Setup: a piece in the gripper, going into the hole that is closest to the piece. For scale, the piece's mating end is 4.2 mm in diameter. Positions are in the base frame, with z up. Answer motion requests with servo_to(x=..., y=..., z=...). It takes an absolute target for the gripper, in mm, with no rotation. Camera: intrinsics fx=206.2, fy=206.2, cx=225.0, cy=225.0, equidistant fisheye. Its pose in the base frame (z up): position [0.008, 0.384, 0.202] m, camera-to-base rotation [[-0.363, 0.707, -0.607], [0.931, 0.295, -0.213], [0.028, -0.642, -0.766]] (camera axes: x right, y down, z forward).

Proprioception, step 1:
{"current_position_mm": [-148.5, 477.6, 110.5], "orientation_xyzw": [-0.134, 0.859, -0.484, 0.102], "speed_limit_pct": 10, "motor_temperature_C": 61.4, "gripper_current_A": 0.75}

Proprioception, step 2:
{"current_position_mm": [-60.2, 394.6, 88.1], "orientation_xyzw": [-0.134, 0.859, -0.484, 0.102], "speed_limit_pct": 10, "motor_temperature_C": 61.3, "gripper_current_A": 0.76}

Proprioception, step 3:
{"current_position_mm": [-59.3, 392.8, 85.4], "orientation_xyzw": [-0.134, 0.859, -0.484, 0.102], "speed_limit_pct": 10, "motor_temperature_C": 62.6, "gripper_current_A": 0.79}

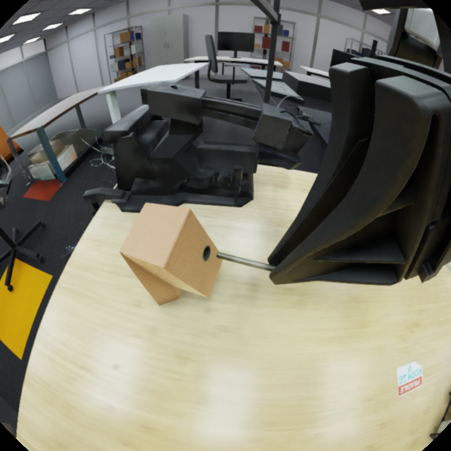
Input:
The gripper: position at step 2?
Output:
[-60.2, 394.6, 88.1]

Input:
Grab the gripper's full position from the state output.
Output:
[-59.3, 392.8, 85.4]
